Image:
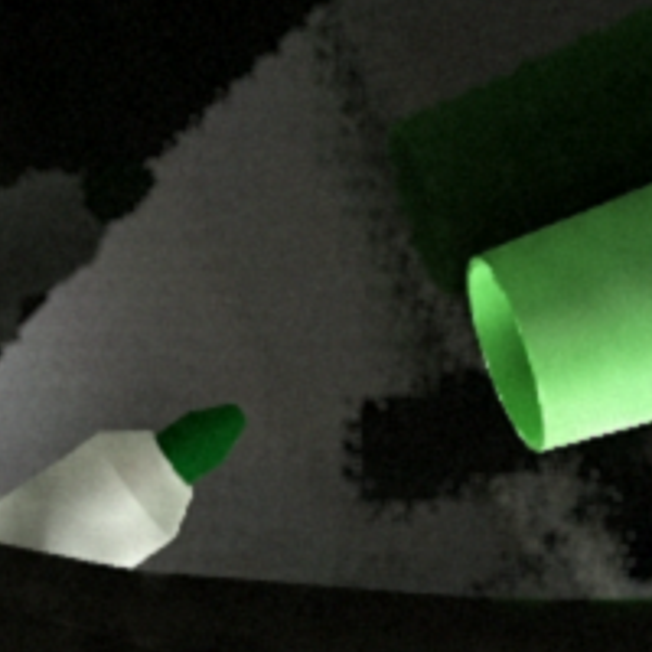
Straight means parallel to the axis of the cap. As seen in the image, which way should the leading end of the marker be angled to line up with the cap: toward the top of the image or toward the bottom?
bottom
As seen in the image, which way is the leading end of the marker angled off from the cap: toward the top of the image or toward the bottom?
top
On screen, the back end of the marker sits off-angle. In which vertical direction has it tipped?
Down
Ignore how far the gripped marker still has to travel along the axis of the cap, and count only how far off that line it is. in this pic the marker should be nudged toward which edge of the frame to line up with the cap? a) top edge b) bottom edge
b
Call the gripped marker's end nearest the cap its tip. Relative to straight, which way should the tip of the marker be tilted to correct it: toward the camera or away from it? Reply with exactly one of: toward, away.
away
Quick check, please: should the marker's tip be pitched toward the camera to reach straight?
No
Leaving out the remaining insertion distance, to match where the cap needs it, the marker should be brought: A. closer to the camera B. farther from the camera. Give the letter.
B
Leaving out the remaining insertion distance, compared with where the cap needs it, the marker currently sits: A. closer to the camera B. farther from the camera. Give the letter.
A
